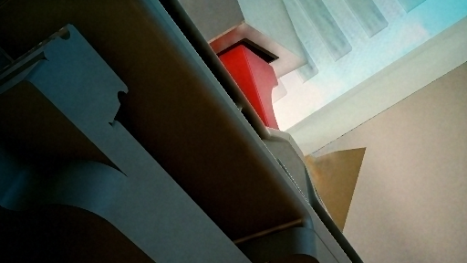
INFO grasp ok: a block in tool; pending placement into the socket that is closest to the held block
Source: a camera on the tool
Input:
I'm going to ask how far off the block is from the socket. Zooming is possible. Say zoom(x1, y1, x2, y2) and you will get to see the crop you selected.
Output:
zoom(130, 0, 300, 170)
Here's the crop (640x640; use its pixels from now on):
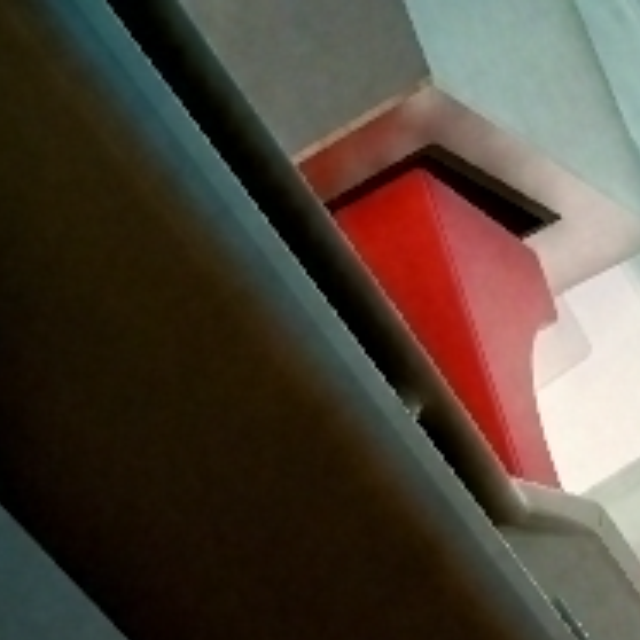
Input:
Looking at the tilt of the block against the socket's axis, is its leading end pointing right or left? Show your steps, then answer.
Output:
Leading end at [364, 271]
10 mm back along its center line: [388, 352]
If it were straight, that would be at [394, 353]
The difference has a component of 4.4 px left
At about 9.36 px/mm, that's 4.4 / 9.36 = 0.5 mm
Its back end leans asin(0.5 / 10) = 3° that way, so its leading end points right
Answer: Right
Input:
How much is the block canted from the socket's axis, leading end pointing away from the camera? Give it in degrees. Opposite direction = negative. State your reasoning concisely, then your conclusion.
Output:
Leading end at [364, 271]
10 mm back along its center line: [388, 352]
If it were straight, that would be at [394, 353]
The difference has a component of 2.8 px toward the camera
At about 2.95 px/mm, that's 2.8 / 2.95 = 0.9 mm
Its back end leans asin(0.9 / 10) = 5° that way, so its leading end points away from the camera
Answer: 5
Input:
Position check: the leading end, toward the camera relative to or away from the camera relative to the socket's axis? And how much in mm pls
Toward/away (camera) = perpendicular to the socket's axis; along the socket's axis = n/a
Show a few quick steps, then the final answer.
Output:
Leading end at [364, 271], socket at [366, 258]
Gap along the axis ≈ 2.0 mm
Pushed straight in, it lands at [358, 254]
Its miss has a component of 6.5 px toward the camera
Scale that way ≈ 3.42 px/mm
Offset = 6.5 / 3.42 = 1.9 mm
Answer: Toward, 1.9 mm
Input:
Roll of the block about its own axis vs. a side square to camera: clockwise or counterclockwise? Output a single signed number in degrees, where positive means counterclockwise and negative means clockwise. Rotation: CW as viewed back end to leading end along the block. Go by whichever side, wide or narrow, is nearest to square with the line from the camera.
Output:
23
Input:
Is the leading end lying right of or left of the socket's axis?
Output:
Left
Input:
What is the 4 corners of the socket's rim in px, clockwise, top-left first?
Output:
[171, 299], [425, 153], [545, 221], [319, 342]
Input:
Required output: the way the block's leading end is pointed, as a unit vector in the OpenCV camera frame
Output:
[-0.26, -0.91, 0.33]
